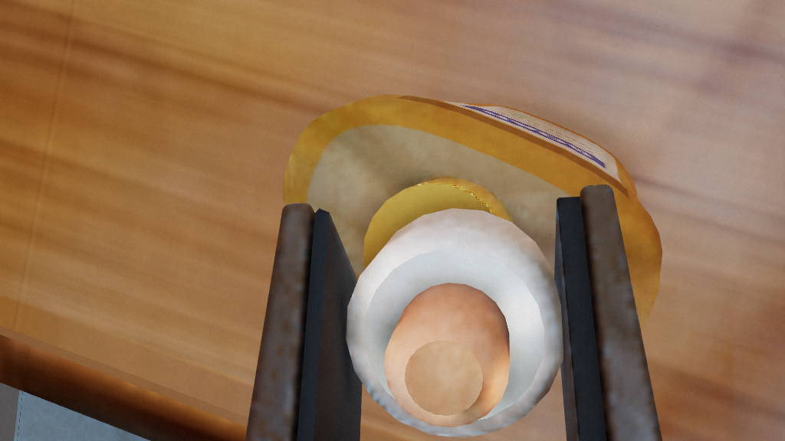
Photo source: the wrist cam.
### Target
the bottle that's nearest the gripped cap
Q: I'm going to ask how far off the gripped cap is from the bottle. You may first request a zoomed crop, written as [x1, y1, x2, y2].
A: [320, 11, 750, 441]
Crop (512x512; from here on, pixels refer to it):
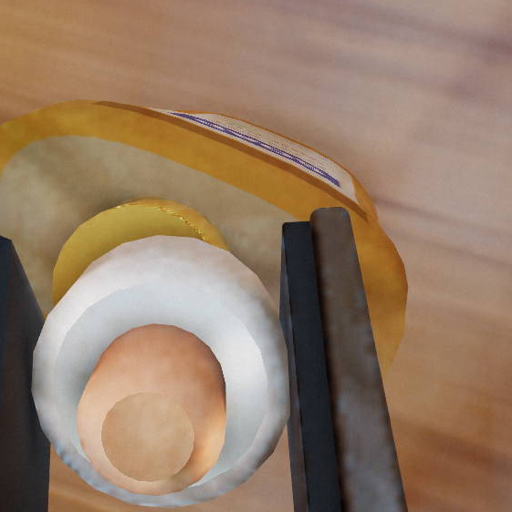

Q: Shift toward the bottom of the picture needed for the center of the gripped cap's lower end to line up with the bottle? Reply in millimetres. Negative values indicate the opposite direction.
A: -6.1

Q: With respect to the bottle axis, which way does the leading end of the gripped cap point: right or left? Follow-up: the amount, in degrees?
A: 6° left

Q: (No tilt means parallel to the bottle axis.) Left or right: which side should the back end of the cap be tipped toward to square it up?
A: Left

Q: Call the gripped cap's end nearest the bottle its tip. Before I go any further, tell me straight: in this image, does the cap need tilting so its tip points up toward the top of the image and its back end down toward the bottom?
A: No

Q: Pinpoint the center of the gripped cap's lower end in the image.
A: [167, 348]

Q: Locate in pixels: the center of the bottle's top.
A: [135, 292]

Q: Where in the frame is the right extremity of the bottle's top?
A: [223, 295]

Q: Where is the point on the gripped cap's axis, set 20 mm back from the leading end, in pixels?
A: [158, 390]

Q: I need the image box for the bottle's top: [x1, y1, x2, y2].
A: [51, 205, 222, 377]

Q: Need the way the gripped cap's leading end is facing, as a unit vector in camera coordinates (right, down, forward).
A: [0.14, -0.15, 0.98]

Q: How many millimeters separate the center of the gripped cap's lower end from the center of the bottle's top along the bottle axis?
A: Unclear from nearly end-on: roughly 0 to 16 mm. A look from the side would settle it.

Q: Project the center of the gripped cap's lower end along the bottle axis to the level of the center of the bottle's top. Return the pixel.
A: [177, 336]

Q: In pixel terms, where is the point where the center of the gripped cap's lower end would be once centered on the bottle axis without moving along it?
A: [123, 301]

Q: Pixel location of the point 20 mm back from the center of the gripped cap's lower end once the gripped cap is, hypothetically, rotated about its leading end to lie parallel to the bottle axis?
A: [139, 384]
